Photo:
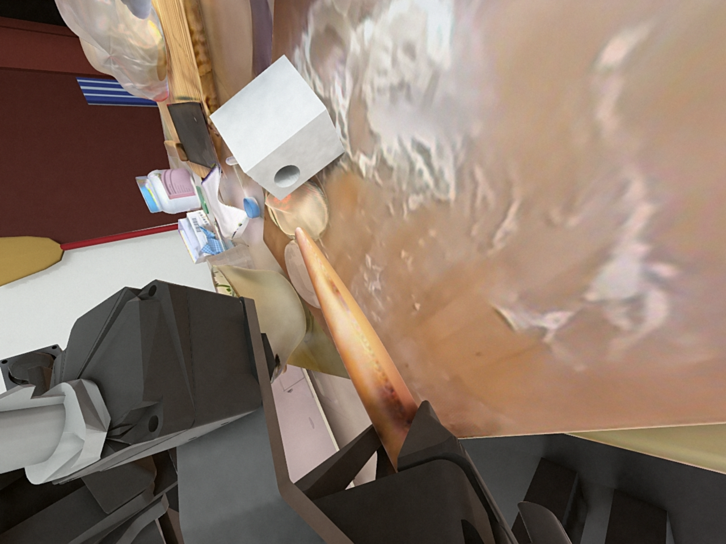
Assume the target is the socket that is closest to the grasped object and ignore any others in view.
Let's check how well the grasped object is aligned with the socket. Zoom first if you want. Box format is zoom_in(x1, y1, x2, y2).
zoom_in(190, 90, 420, 320)
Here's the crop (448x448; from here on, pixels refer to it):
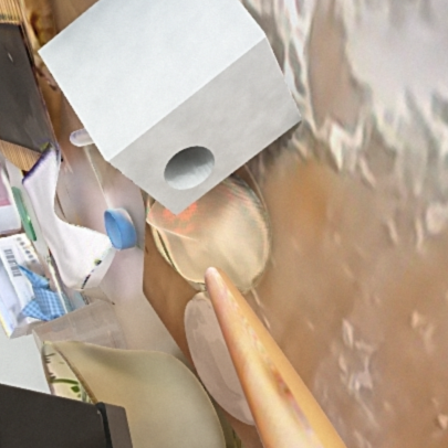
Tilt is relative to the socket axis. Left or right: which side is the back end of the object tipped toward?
Left
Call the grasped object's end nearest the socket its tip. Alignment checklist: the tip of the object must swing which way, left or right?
left
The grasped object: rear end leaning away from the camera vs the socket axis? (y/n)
yes
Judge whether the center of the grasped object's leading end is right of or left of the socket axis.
left
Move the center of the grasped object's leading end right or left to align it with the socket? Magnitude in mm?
12 mm right
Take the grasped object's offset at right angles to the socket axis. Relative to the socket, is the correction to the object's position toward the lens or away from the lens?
Away from the lens
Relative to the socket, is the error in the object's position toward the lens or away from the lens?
Toward the lens
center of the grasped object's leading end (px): (210,269)
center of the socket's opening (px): (189,168)
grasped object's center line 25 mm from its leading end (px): (248,342)
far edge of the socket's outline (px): (199,184)
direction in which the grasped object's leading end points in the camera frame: [-0.47, -0.88, 0.07]
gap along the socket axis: 34 mm
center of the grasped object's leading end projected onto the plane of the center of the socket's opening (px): (156,185)
